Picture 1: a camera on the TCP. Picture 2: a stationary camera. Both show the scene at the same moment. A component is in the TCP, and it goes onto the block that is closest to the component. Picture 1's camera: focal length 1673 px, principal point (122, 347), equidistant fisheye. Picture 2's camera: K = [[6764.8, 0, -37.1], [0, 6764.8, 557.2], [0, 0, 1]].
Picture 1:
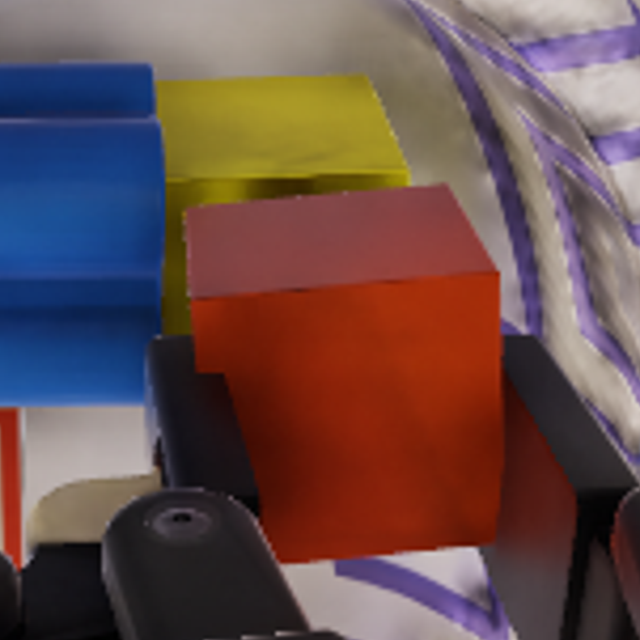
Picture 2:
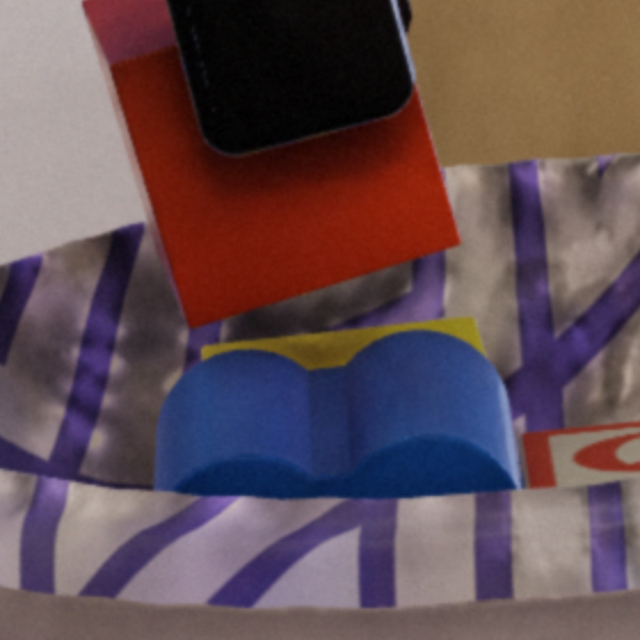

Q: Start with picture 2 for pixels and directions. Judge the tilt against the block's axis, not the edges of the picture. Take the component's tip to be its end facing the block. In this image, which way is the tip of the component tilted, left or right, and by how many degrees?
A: Right, 10 degrees

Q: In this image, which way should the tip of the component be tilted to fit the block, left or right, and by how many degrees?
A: Left, 10 degrees

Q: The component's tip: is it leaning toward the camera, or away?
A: away

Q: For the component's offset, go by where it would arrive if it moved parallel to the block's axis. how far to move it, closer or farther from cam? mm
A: closer, 3.1 mm

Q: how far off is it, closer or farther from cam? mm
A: farther, 3.1 mm

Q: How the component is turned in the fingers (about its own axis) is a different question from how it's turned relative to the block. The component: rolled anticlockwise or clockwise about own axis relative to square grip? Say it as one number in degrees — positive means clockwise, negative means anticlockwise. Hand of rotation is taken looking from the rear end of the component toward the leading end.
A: -7

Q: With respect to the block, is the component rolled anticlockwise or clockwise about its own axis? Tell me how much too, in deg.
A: 4° anticlockwise
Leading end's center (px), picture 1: (325, 318)
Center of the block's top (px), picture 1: (283, 286)
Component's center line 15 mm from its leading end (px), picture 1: (339, 371)
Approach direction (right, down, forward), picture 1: [-0.04, -0.53, 0.85]
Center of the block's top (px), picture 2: (344, 363)
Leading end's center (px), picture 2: (307, 250)
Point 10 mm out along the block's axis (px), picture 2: (335, 269)
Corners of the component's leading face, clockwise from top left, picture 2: (157, 254), (420, 172), (462, 245), (189, 331)
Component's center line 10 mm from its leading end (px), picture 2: (280, 160)
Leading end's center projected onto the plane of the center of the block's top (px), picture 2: (318, 358)
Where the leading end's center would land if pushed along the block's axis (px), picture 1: (311, 266)

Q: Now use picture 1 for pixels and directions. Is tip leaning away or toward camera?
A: away

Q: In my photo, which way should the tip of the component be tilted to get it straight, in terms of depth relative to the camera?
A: Toward the camera
